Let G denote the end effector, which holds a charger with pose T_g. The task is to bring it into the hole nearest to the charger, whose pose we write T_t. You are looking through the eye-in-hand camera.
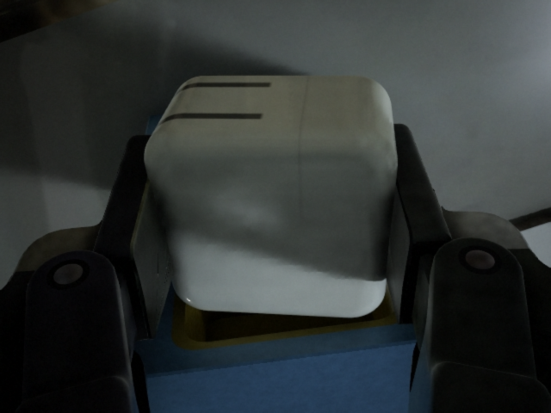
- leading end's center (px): [283, 276]
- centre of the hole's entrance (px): [285, 280]
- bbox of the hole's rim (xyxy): [183, 227, 401, 344]
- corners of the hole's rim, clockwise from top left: [188, 250], [369, 227], [401, 316], [183, 344]
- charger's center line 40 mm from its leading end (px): [273, 122]
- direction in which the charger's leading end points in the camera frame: [0.05, 0.80, 0.60]
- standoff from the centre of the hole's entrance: 3.1 mm
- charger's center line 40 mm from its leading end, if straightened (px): [266, 122]
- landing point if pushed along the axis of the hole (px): [284, 285]

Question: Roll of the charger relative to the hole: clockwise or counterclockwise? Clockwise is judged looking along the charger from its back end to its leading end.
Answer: clockwise

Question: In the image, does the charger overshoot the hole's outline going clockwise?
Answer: Yes.

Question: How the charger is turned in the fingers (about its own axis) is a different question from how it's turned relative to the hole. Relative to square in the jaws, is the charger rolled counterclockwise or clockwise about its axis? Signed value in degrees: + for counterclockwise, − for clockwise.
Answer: -8.2

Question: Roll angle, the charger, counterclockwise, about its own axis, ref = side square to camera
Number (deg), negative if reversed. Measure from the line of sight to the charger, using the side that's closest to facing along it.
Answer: -8.3

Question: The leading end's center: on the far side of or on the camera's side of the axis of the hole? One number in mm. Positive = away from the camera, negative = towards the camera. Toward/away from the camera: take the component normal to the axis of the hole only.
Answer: -1.7

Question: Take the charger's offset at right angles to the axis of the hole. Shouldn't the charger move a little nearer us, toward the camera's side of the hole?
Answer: No

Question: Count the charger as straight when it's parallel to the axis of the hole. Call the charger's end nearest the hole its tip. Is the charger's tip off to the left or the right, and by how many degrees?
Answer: The left, 2.1°

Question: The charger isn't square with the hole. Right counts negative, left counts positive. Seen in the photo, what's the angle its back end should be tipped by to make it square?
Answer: 2.1°
